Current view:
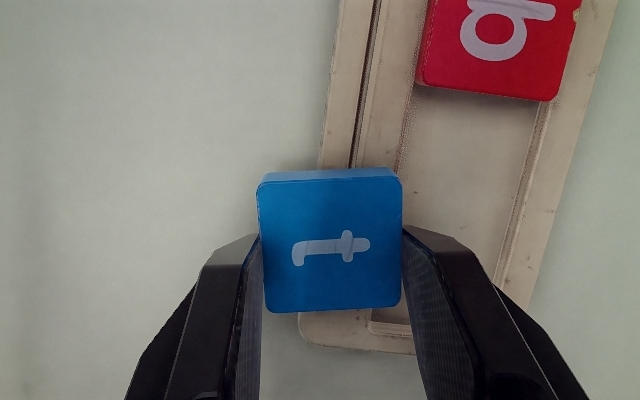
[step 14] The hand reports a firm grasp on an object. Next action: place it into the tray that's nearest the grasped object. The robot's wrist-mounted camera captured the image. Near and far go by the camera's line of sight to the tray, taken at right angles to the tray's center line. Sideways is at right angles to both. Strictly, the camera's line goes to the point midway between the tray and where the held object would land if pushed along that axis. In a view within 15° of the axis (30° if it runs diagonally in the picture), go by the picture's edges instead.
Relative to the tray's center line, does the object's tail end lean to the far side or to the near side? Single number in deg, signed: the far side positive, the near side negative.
0

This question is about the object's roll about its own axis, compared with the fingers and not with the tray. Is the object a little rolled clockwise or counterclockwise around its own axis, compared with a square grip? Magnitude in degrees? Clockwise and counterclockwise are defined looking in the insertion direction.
counterclockwise, 1°

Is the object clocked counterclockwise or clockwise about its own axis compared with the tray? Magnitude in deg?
counterclockwise, 10°

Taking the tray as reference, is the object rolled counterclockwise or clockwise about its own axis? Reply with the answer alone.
counterclockwise

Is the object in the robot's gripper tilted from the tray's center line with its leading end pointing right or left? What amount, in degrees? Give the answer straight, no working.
0°

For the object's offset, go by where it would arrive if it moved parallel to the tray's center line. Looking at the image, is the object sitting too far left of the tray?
Yes

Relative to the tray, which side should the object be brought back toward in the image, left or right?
Right
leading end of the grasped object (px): (329, 233)
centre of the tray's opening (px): (453, 223)
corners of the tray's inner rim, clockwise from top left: (414, 78), (552, 97), (486, 343), (368, 331)
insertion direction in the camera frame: [-0.02, -0.28, 0.96]
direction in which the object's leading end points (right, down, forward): [-0.03, -0.29, 0.96]
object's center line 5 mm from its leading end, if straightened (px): (330, 240)
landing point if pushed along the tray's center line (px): (328, 226)
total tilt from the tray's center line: 0°
